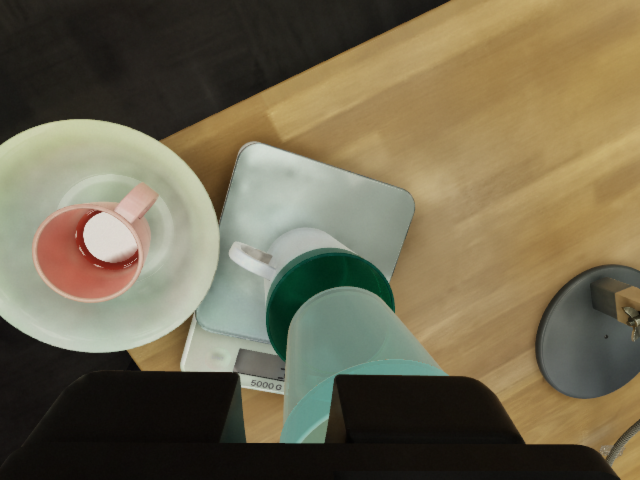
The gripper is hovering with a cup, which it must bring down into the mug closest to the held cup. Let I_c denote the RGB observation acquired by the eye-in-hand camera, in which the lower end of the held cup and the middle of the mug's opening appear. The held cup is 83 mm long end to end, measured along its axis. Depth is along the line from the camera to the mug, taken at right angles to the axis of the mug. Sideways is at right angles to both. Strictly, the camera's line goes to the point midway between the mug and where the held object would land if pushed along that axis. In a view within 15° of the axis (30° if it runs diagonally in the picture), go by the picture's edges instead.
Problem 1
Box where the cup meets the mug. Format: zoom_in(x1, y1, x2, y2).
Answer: zoom_in(180, 150, 440, 410)
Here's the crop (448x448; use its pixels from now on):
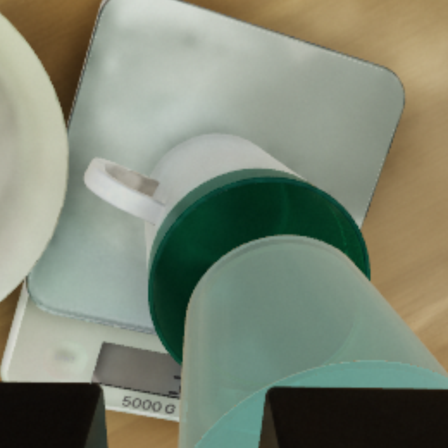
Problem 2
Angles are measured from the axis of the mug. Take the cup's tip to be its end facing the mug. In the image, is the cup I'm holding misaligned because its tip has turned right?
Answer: Yes
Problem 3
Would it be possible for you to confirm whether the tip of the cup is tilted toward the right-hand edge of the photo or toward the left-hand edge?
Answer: It is tilted toward the right-hand edge.
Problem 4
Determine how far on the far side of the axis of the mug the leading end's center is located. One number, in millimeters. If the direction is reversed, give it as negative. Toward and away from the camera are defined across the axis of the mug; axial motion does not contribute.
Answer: 0
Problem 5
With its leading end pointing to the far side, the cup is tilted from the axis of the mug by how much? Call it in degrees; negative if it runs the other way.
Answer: -8.0
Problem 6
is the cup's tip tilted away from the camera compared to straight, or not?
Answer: no
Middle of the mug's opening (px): [263, 287]
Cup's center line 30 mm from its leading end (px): [299, 379]
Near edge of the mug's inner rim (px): [211, 197]
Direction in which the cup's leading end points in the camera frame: [-0.16, -0.38, 0.91]
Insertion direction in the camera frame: [-0.20, -0.22, 0.96]
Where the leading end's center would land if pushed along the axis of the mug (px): [262, 288]
